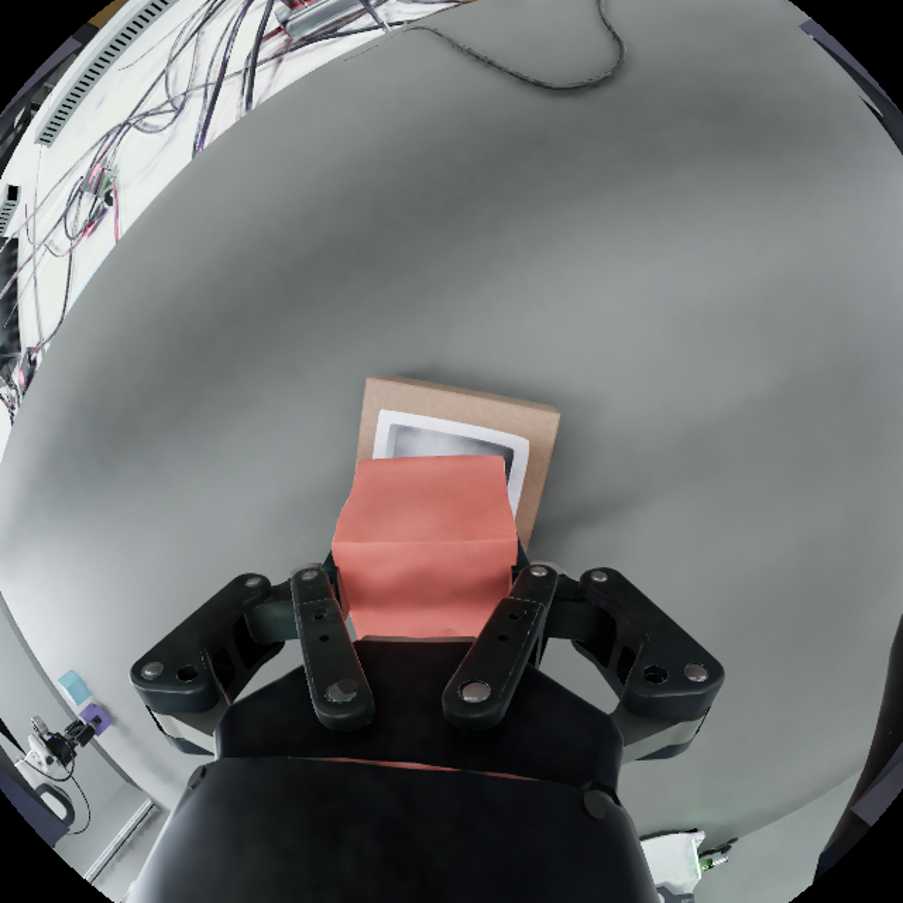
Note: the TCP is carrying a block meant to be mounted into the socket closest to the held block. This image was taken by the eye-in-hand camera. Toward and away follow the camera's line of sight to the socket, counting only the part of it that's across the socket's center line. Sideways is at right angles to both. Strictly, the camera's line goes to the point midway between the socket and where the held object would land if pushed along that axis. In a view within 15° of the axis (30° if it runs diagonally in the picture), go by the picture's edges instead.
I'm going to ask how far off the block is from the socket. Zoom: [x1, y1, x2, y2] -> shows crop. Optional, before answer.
[280, 300, 600, 620]
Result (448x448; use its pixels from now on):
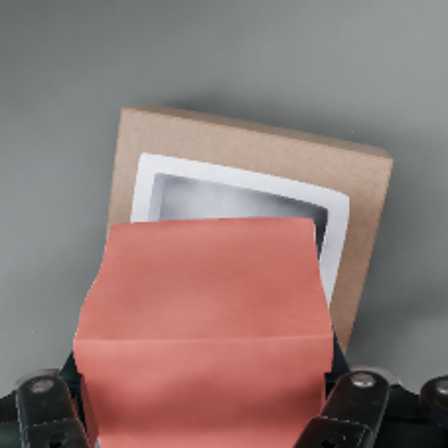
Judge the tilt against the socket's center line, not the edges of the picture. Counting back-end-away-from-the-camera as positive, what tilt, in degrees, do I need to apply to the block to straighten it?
-6.8 degrees
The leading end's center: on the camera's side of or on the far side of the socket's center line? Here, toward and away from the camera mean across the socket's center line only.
Far side
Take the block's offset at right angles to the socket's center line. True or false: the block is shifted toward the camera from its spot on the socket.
False
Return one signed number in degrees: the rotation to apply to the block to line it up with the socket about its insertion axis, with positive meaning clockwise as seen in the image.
10.2
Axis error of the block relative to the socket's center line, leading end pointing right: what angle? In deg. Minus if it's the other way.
-15.7
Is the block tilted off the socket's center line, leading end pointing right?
No
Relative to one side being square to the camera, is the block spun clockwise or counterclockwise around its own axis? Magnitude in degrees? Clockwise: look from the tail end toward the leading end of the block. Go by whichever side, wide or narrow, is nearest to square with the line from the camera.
Counterclockwise, 3.5°
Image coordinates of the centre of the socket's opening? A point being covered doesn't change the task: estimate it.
[227, 268]
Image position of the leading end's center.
[217, 298]
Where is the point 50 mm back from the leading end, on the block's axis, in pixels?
[215, 406]
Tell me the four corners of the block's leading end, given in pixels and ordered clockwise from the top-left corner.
[109, 220], [318, 214], [309, 362], [133, 366]
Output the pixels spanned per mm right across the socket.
2.7
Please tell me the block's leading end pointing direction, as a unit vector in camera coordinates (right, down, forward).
[-0.02, -0.44, 0.90]
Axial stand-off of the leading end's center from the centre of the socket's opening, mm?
20 mm
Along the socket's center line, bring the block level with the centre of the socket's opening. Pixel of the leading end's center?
[228, 278]
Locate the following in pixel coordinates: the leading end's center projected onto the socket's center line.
[216, 288]
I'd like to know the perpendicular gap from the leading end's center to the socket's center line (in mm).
4 mm
